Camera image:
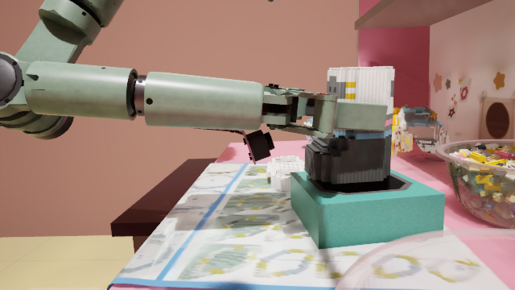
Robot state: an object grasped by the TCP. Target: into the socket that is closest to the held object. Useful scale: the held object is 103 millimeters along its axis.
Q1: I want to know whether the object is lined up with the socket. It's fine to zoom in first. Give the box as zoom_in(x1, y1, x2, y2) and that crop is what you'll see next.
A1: zoom_in(250, 30, 470, 250)
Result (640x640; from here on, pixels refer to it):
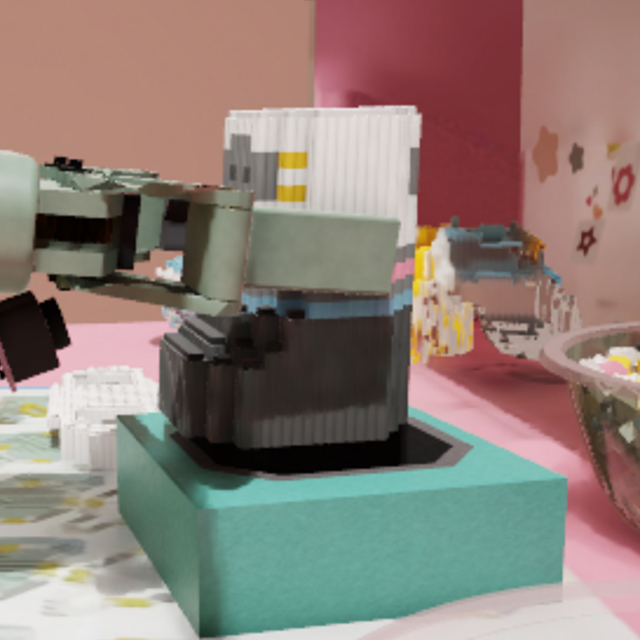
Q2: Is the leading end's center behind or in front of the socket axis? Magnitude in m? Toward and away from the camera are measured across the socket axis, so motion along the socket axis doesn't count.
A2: Can't tell exactly from this view: probably between 0.004 m in front and 0.008 m behind. A closer look or another angle would help.
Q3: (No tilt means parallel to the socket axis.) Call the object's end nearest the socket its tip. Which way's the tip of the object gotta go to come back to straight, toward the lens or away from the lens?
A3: Toward
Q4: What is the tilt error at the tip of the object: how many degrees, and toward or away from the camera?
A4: 2.7° away from the camera
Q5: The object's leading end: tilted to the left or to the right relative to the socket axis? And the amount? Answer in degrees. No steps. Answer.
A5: left, 1.9 deg
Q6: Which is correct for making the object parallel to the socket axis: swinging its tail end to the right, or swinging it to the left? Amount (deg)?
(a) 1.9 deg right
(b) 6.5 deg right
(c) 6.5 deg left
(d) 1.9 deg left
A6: d
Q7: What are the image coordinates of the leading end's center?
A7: [278, 414]
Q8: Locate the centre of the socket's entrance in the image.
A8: [314, 440]
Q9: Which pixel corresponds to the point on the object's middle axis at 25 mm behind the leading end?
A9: [280, 344]
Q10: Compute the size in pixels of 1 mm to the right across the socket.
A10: 3.1
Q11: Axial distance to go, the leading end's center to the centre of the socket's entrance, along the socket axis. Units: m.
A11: 0.007 m
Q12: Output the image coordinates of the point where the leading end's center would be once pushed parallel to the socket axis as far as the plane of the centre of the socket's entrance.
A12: [278, 435]
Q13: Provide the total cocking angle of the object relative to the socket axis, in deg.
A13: 3.3 deg
